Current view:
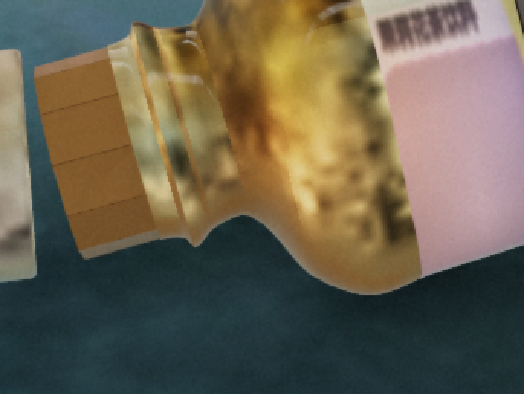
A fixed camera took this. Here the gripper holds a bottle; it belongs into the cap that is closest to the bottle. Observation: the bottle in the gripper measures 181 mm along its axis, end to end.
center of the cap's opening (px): (28, 163)
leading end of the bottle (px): (58, 163)
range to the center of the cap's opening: 30.3 cm
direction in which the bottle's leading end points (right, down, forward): [-0.96, 0.27, -0.08]
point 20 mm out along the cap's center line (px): (141, 153)
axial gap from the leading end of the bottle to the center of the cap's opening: 5.2 mm
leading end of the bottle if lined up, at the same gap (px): (58, 160)
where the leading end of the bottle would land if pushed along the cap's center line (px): (29, 165)
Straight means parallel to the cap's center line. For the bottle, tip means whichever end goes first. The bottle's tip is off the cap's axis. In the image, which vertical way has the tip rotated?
Down
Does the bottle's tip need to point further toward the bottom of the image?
No
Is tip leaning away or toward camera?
away
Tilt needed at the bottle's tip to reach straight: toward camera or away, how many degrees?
Toward, 5°
